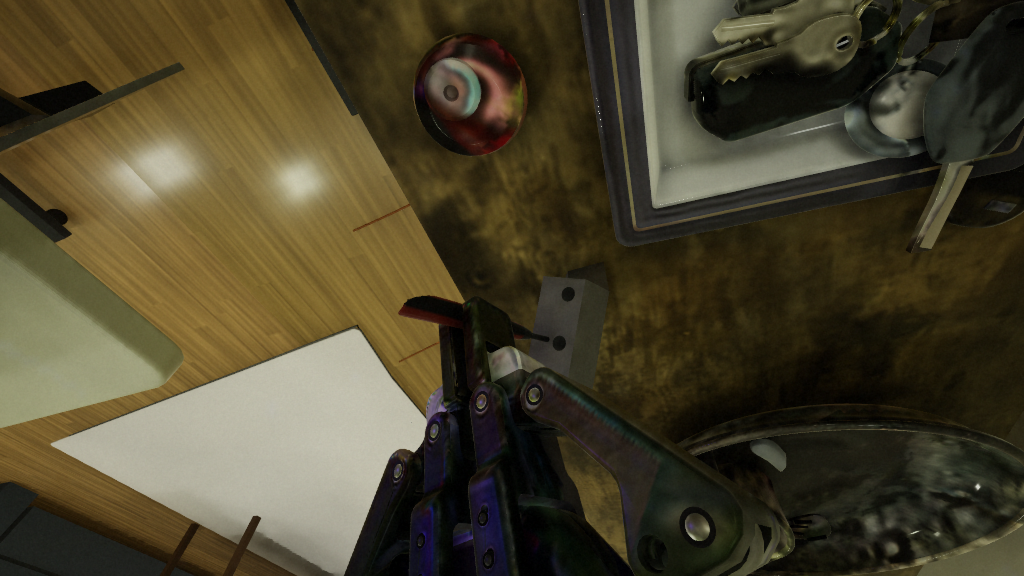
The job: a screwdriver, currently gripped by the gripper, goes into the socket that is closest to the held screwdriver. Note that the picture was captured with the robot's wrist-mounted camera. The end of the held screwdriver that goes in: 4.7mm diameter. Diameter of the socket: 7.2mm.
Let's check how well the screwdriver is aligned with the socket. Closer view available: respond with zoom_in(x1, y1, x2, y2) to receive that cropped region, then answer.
zoom_in(480, 290, 580, 390)
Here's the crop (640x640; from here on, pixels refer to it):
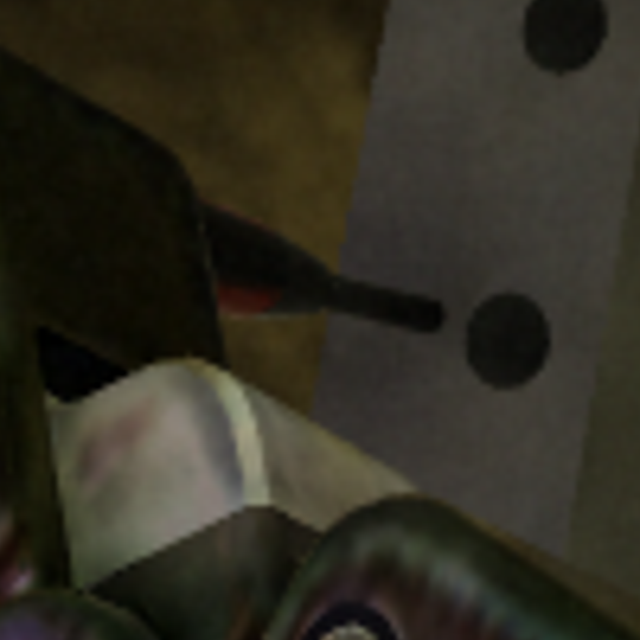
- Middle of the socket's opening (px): (506, 340)
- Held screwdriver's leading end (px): (429, 316)
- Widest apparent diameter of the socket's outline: 98 px
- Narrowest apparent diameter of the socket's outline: 85 px
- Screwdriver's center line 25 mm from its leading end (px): (241, 272)
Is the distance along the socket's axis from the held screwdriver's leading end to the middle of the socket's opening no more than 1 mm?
Yes
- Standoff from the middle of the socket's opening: 0.0 mm
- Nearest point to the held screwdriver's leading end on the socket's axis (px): (506, 340)
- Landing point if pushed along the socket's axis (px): (429, 316)
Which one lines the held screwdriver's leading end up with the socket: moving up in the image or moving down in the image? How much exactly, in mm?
Down, 0.6 mm
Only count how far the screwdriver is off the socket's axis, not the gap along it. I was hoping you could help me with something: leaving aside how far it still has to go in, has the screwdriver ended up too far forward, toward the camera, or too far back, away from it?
back
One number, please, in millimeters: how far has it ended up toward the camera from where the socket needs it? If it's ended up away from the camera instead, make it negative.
-7.0 mm
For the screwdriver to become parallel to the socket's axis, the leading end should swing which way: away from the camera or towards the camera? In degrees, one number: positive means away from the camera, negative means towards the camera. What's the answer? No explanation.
0
